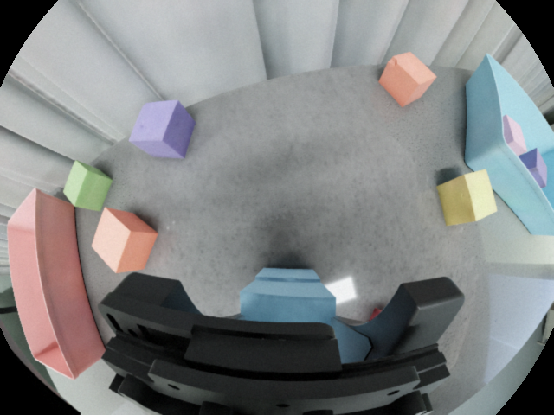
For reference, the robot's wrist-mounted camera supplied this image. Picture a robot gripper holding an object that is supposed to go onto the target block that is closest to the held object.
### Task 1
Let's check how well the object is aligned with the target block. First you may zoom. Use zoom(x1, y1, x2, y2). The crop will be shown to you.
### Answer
zoom(230, 250, 360, 380)
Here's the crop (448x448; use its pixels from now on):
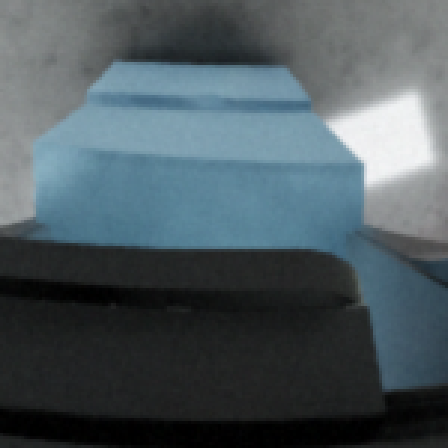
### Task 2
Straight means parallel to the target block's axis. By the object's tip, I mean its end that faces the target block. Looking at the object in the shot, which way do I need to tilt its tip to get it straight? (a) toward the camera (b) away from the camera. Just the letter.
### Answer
a
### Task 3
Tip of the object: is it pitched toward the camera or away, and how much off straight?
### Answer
Away, 4°
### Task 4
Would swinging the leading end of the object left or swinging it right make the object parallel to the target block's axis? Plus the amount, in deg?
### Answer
0 deg
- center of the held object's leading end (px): (194, 216)
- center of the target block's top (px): (194, 209)
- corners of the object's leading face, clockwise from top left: (82, 104), (315, 109), (303, 314), (78, 307)
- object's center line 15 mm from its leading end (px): (194, 232)
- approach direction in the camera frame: [0.06, 0.15, 0.99]
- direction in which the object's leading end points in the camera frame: [0.06, 0.22, 0.97]
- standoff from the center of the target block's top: 2.9 mm
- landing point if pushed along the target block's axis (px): (195, 212)
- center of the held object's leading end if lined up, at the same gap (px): (194, 213)
